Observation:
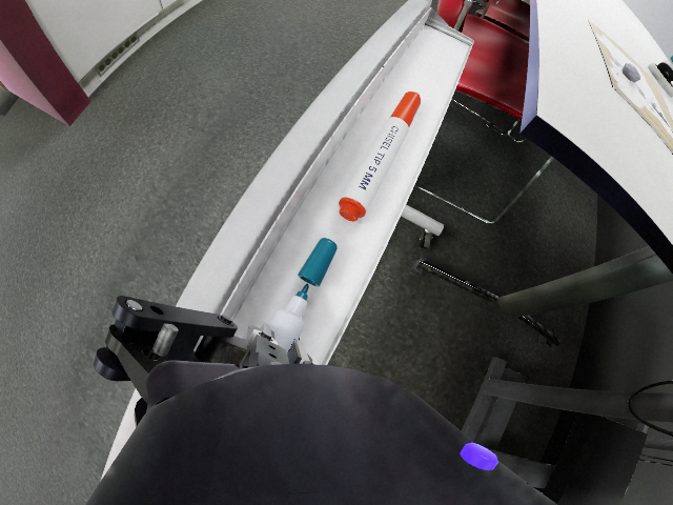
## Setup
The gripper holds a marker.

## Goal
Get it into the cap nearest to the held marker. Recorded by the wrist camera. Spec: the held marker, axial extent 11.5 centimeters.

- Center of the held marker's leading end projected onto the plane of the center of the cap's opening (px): (309, 281)
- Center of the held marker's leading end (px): (308, 283)
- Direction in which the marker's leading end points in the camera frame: [0.37, -0.78, 0.50]
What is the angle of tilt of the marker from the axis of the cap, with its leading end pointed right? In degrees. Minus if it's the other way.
-2
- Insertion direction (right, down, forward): [0.45, -0.85, 0.28]
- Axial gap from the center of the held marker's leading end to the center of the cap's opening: 1.2 mm
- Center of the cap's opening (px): (308, 281)
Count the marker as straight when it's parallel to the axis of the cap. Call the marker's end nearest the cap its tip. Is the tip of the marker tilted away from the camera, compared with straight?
Yes
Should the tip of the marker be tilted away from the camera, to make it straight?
No
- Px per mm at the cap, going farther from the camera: 0.2
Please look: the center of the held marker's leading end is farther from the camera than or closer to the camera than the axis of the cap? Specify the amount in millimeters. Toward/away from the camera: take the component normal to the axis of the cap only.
Hard to tell from this view: probably between 6.0 mm closer and 12.0 mm farther. A closer look or another angle would help.
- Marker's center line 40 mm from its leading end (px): (280, 339)
